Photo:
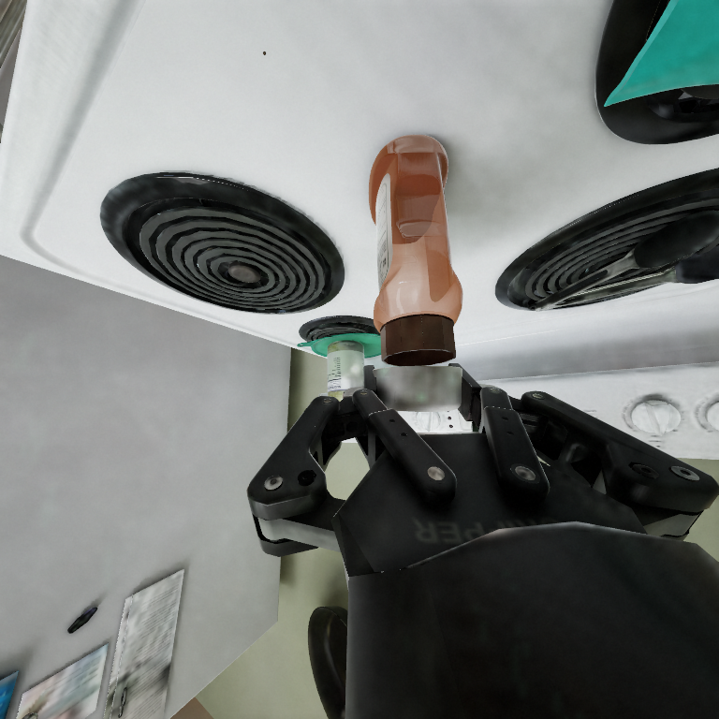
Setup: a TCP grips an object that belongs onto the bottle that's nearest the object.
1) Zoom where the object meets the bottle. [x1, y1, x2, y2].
[340, 290, 480, 430]
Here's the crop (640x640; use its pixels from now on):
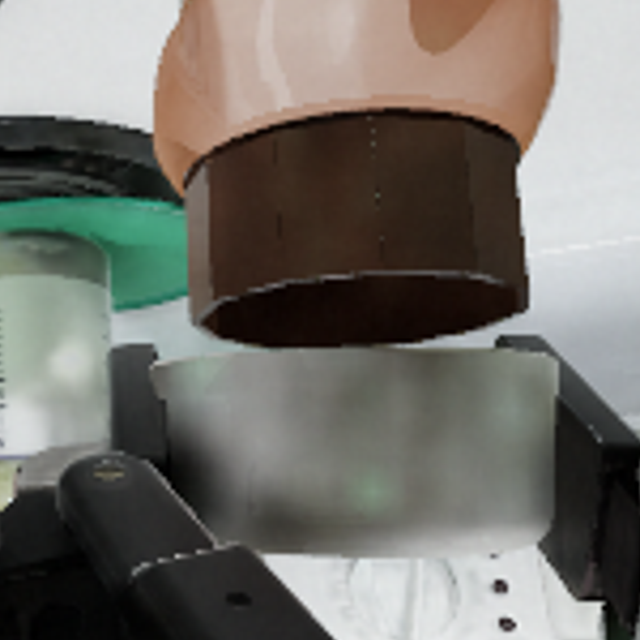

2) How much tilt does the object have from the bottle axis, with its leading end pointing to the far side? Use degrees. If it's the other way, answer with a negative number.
-7

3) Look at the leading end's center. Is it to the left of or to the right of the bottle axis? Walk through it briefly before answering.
Leading end at (344, 364), bottle at (357, 317)
Gap along the axis ≈ 7.7 mm
Pushed straight on, it lands at (341, 309)
Its miss has a component of 15.4 px left
Scale that way ≈ 7.24 px/mm
Offset = 15.4 / 7.24 = 2.1 mm
Final answer: left

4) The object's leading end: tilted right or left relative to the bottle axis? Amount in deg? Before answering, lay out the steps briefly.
Leading end at (344, 364)
20 mm back along its center line: (349, 511)
If it were straight, that would be at (354, 511)
The difference has a component of 5.4 px left
At about 7.6 px/mm, that's 5.4 / 7.6 = 0.7 mm
Its rear end leans asin(0.7 / 20) = 2° that way, so its leading end points right
Final answer: right, 2°
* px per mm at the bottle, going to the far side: 1.6
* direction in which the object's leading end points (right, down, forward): [0.00, -0.99, 0.12]
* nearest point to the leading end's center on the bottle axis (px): (360, 370)
